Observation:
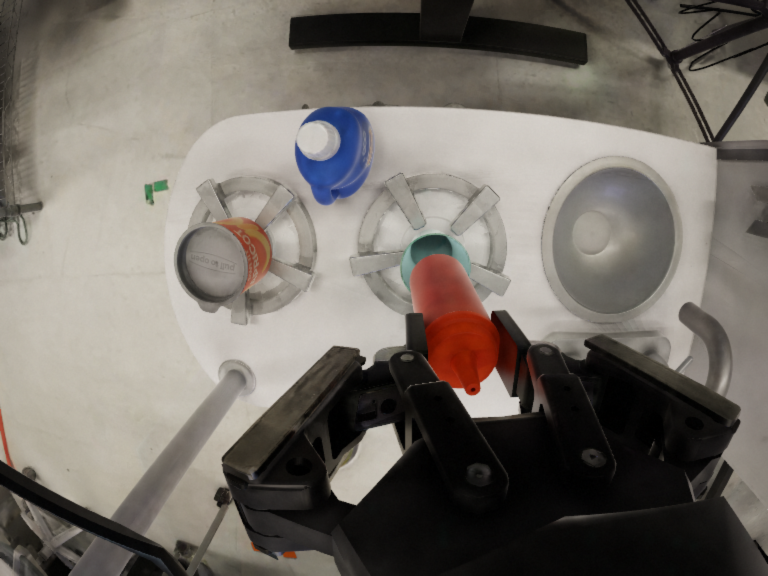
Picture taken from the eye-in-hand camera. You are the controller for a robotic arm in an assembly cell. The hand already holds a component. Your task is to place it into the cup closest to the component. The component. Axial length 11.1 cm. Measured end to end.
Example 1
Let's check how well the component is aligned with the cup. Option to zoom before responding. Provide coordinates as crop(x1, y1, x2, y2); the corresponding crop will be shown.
crop(310, 190, 550, 430)
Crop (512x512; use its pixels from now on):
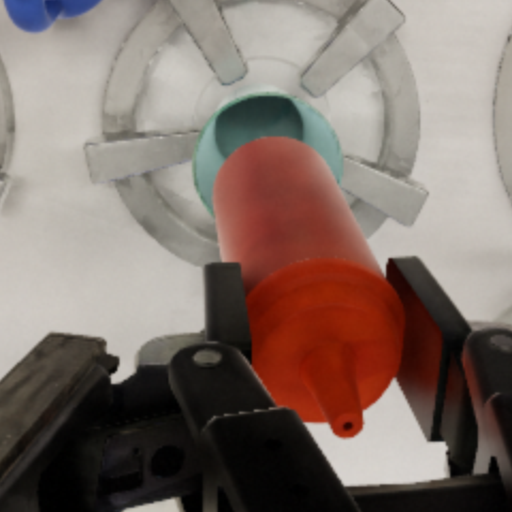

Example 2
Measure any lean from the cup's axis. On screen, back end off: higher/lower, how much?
Lower, 5.7°

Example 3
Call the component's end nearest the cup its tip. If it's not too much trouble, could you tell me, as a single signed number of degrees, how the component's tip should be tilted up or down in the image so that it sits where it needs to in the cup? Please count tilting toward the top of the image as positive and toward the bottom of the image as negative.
-5.7°

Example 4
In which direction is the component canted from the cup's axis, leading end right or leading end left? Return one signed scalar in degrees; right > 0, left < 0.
-3.0

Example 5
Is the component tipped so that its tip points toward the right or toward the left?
Its tip points toward the left.

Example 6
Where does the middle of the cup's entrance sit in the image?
(267, 167)

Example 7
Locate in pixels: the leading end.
(273, 193)

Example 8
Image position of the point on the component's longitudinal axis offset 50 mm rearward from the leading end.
(297, 269)

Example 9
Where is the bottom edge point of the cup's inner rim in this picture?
(265, 236)

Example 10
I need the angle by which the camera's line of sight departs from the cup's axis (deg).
13.1 degrees

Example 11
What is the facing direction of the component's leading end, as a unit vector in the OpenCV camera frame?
[0.01, -0.36, 0.93]

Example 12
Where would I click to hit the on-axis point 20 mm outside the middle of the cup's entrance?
(271, 181)

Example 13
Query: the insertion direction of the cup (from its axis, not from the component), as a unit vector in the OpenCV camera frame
[0.07, -0.27, 0.96]

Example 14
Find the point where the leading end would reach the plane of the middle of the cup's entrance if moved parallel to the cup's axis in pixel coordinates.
(266, 167)

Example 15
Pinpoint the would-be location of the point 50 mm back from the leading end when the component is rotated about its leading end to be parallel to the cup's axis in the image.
(287, 248)

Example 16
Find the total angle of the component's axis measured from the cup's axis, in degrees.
6.5 degrees
